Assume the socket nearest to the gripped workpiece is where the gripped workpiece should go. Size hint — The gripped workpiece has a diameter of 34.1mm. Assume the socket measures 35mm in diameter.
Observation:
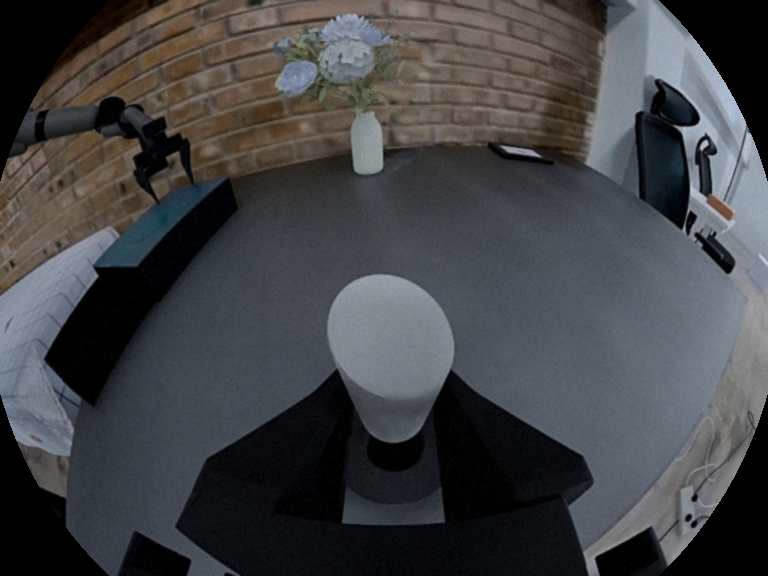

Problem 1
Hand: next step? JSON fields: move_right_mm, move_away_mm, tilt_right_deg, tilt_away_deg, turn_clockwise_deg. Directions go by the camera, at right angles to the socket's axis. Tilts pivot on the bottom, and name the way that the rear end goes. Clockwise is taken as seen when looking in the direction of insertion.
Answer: {"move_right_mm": 0.3, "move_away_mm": -12.2, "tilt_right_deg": 0, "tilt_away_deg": 6, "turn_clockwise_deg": 0}
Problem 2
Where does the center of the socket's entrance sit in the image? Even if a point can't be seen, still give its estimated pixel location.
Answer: [394, 442]
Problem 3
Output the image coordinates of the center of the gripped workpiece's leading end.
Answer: [393, 412]
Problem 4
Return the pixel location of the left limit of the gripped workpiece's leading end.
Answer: [361, 412]
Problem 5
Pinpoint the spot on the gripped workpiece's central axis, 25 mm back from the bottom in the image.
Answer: [393, 398]
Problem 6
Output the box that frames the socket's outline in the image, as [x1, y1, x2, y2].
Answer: [363, 414, 424, 471]
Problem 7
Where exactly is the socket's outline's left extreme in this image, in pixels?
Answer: [363, 442]
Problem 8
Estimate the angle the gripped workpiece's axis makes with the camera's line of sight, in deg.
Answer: 14
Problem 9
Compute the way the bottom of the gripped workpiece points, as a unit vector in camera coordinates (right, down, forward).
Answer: [0.03, 0.64, 0.77]
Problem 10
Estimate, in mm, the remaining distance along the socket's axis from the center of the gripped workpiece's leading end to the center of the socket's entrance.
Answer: Can't tell exactly when looking along the axis: roughly 15 to 32 mm. A look from the side would help.
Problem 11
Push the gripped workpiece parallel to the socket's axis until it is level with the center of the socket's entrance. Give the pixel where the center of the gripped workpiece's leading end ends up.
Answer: [393, 422]
